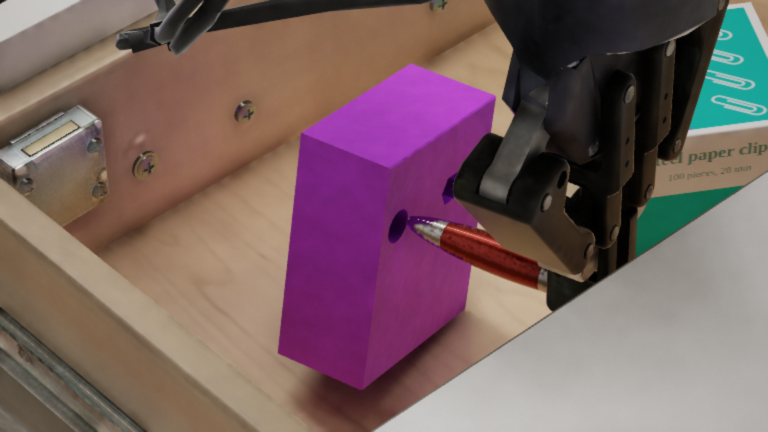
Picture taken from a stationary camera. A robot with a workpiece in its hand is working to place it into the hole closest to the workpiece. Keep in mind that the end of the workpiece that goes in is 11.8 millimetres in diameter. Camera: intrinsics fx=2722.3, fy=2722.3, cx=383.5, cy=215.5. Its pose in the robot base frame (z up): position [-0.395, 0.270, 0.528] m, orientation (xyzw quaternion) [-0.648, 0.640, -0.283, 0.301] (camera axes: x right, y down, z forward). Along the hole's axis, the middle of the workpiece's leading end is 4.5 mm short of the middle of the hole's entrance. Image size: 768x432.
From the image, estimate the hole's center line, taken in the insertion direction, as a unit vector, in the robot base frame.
[0.52, 0.85, 0.00]
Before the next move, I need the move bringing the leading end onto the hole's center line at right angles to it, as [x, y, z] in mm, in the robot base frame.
[0.2, -0.1, -4.6]
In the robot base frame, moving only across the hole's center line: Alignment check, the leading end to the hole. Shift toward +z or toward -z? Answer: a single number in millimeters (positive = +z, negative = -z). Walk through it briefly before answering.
Move toward the bottom of the picture ≈ 3.0 mm, along [-0.62, 0.38, -0.69]
Move away from the viewer ≈ 3.5 mm, along [0.59, -0.36, -0.72]
z: 3.0 × -0.69 + 3.5 × -0.72 = -4.6 mm
Answer: -4.6
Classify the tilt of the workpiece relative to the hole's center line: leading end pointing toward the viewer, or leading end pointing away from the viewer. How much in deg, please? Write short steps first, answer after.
Leading end at (408, 220)
50 mm back along its center line: (537, 271)
If it were straight, that would be at (537, 273)
The difference has a component of 0.7 px toward the viewer
At about 1.1 px/mm, that's 0.7 / 1.1 = 0.6 mm
Its rear end leans asin(0.6 / 50) = 1° that way, so its leading end points away from the viewer
Answer: 1 degree away
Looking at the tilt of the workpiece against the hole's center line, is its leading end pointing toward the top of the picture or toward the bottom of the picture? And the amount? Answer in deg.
1 degree down
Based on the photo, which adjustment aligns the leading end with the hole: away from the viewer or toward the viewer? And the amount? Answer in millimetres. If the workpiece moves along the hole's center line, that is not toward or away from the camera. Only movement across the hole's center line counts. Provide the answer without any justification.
3.5 mm away
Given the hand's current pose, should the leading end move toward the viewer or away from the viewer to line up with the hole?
Away
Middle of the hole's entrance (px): (398, 226)
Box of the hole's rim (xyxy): [388, 209, 407, 243]
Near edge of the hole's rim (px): (391, 223)
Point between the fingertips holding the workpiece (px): (589, 300)
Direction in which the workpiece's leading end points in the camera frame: [-0.84, -0.33, 0.43]
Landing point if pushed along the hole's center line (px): (397, 216)
